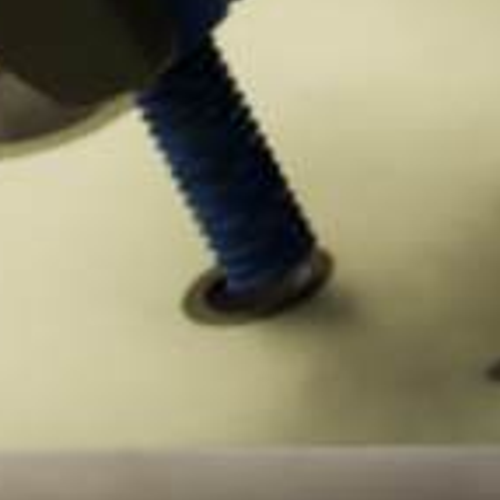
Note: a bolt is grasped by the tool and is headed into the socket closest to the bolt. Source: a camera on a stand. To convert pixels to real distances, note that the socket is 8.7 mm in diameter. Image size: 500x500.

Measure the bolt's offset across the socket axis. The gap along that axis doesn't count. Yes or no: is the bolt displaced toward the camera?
Yes

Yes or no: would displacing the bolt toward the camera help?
No

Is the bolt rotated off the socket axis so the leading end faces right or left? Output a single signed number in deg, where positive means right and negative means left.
8.3

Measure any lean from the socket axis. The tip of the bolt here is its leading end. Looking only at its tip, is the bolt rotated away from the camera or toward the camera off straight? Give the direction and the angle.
Toward the camera, 10.7°

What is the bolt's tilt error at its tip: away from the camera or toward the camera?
The tip is off by 10.7° toward the camera.
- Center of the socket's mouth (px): (257, 284)
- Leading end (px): (274, 266)
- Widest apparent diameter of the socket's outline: 111 px
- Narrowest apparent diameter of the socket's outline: 49 px
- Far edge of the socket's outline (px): (249, 260)
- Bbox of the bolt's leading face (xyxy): [228, 240, 320, 293]
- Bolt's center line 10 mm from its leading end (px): (218, 157)
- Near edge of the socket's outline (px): (265, 307)
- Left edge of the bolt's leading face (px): (228, 290)
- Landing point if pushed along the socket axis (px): (284, 297)
